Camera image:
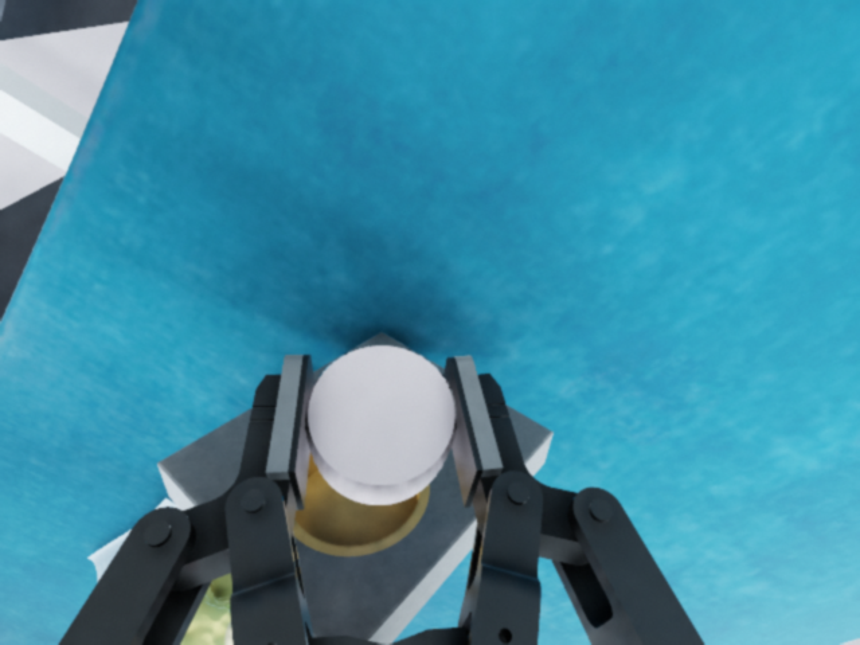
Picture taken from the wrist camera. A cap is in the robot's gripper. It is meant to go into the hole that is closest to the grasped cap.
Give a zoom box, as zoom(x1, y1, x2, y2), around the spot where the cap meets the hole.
zoom(200, 265, 580, 645)
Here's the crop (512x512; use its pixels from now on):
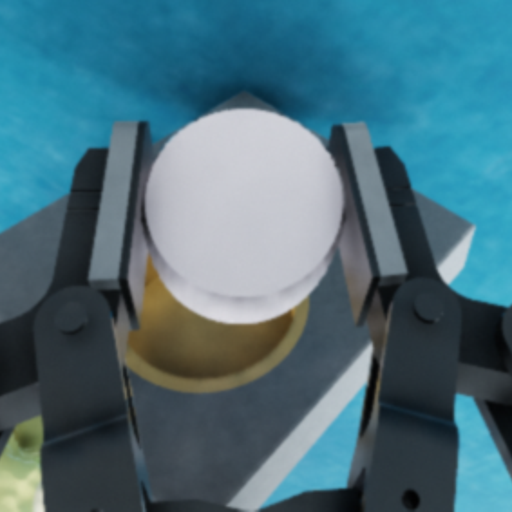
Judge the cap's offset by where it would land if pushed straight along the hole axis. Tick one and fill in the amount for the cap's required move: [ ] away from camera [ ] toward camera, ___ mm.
Away from camera, 11.7 mm
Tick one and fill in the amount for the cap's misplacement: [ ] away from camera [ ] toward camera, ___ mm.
Toward camera, 11.7 mm
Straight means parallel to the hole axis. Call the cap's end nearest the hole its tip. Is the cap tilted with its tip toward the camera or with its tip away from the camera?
It's tilted 25° with its tip away from the camera.
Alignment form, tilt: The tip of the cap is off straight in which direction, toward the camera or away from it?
The tip is off straight by 25° away from the camera.
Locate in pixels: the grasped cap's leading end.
(242, 229)
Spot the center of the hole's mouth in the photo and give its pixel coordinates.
(208, 297)
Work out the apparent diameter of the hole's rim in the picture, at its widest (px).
179
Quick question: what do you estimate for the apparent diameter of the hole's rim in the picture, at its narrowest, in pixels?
146
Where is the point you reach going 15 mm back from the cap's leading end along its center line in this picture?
(244, 206)
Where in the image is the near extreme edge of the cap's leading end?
(245, 324)
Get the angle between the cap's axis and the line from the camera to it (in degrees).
18
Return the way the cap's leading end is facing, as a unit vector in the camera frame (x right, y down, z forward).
[-0.11, 0.51, 0.86]
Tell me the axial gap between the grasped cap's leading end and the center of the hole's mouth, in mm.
38.9
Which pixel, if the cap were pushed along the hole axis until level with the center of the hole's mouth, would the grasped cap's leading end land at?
(241, 333)
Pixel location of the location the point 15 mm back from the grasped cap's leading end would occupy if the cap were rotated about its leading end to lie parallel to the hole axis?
(243, 180)
